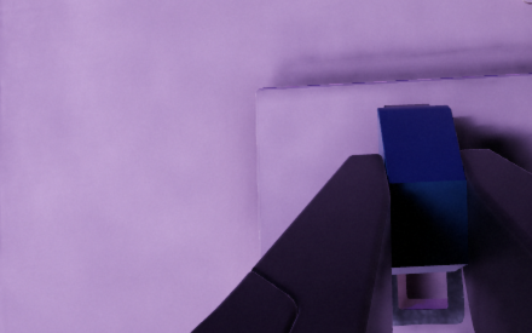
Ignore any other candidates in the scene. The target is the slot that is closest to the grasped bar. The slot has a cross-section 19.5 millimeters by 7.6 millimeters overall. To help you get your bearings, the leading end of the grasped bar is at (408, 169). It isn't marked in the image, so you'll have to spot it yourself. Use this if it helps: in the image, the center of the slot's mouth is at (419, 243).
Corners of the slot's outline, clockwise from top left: (391, 177), (442, 175), (448, 310), (397, 310)
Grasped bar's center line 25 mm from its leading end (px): (428, 222)
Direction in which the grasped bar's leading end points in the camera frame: [-0.05, -0.10, 0.99]
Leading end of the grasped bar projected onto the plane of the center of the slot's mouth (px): (415, 167)
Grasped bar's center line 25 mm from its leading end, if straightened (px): (378, 176)
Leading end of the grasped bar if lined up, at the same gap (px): (413, 249)
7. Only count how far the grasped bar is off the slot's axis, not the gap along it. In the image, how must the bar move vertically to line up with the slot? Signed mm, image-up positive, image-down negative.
-11.1 mm
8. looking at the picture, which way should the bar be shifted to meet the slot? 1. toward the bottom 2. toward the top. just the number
1
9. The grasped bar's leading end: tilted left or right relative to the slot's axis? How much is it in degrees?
Left, 13°
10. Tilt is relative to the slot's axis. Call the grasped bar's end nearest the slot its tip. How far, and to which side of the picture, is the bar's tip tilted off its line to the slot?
13° to the left
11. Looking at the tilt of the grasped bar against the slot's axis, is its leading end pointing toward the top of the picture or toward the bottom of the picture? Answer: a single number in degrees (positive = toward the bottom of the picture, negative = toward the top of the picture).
-12
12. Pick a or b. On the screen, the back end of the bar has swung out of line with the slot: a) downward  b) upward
a
